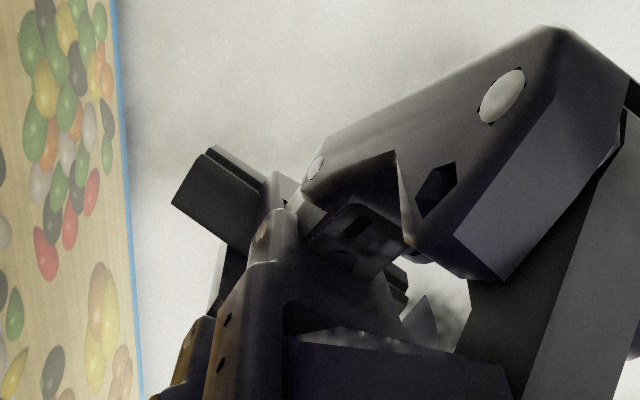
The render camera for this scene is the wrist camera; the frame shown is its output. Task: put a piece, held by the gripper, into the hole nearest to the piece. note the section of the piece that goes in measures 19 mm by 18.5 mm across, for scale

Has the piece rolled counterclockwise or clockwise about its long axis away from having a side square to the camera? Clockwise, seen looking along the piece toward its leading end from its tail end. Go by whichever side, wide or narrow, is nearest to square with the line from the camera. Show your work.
Across its leading end, its midline runs from (371, 333) to (411, 286)
Square to the camera, that would run from (373, 338) to (408, 283)
So it's rolled about 24° clockwise
=> clockwise

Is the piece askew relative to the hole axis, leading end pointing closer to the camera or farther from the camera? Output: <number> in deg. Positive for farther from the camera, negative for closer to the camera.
-7

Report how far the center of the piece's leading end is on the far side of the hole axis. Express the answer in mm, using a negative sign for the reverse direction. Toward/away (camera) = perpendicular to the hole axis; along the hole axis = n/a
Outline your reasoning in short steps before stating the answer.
Leading end at (391, 310), hole at (408, 343)
Gap along the axis ≈ 3.9 mm
Pushed straight in, it lands at (401, 317)
Its miss has a component of 18.0 px farther from the camera
Scale that way ≈ 1.69 px/mm
Offset = 18.0 / 1.69 = 10.7 mm
=> 10.7

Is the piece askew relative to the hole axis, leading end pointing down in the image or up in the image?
down

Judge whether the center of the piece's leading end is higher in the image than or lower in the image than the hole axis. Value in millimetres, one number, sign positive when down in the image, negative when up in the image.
-5.4

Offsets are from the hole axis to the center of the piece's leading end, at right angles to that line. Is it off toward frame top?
Yes

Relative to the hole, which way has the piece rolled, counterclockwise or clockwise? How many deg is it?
clockwise, 1 degree

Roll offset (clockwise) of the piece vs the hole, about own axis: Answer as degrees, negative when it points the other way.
1

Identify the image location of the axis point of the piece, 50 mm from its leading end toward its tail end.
(244, 212)

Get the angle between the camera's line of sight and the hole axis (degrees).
62 degrees

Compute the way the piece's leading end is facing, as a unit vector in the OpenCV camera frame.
[0.82, 0.56, 0.07]

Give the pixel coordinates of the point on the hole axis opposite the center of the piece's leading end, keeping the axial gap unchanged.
(396, 336)
